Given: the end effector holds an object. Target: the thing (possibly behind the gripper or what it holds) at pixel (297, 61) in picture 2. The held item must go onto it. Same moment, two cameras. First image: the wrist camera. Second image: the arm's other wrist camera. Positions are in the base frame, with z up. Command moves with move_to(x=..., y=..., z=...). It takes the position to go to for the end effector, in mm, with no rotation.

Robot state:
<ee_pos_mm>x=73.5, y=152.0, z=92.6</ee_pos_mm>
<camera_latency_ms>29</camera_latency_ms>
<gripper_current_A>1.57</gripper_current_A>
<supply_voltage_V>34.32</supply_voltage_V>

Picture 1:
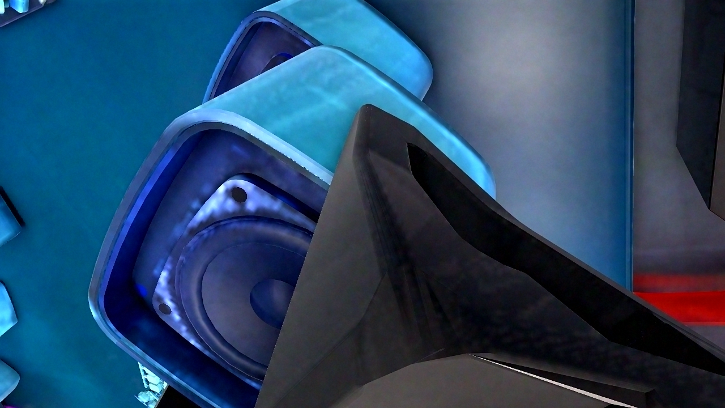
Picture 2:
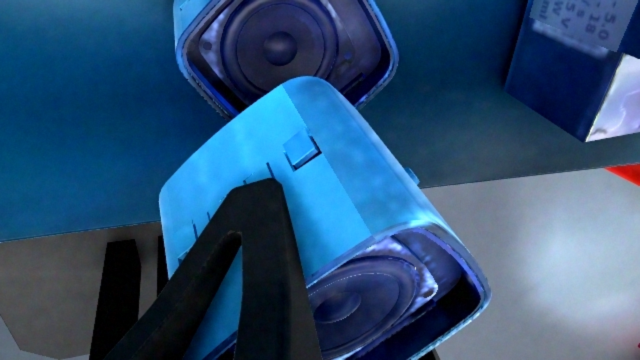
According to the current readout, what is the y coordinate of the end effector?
152.0
